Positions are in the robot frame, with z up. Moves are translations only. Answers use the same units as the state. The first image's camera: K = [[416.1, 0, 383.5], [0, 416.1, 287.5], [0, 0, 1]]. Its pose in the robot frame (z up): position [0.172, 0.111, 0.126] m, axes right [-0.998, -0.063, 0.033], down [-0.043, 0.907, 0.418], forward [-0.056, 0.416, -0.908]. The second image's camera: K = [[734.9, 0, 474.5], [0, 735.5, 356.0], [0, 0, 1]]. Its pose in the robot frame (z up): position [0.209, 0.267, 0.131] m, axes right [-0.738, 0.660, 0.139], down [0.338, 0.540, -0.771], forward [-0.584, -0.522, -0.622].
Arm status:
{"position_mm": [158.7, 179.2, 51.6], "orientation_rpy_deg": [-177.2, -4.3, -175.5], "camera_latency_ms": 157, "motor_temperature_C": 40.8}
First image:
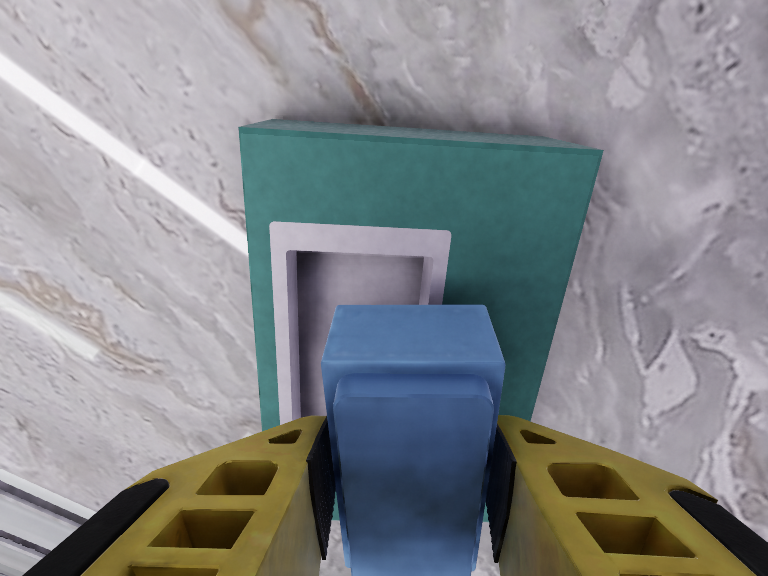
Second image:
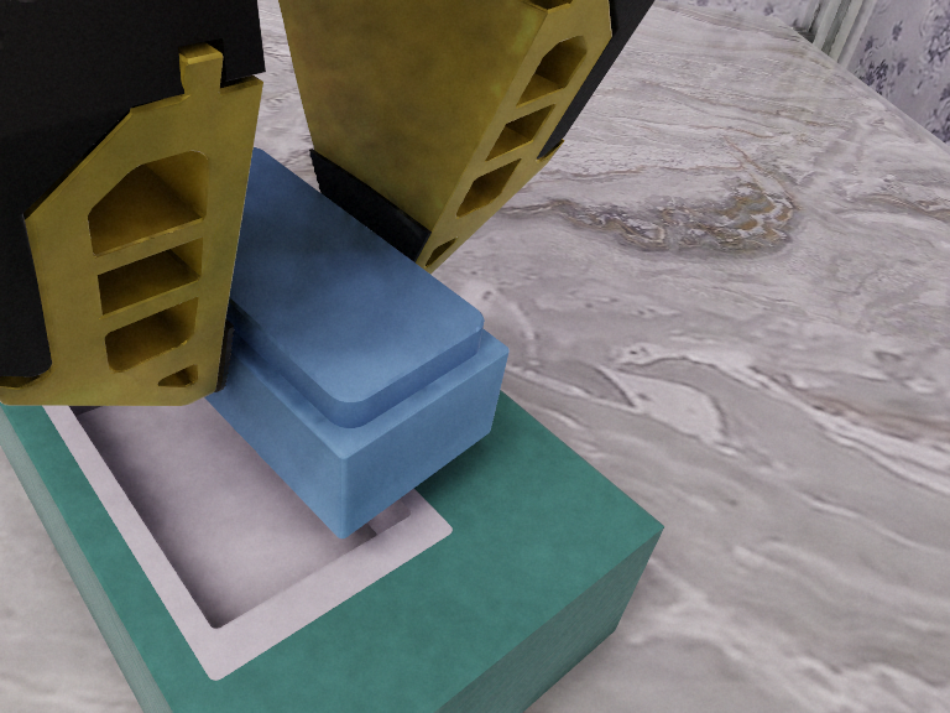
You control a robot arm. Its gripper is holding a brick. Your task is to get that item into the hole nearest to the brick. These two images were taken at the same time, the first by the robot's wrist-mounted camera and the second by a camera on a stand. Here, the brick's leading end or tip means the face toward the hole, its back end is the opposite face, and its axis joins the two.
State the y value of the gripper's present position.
179.2 mm
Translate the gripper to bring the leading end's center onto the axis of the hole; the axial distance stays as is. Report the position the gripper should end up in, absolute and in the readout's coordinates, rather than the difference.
[172.4, 175.4, 51.6]
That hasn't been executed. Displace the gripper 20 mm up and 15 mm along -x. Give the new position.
[143.7, 179.2, 71.6]
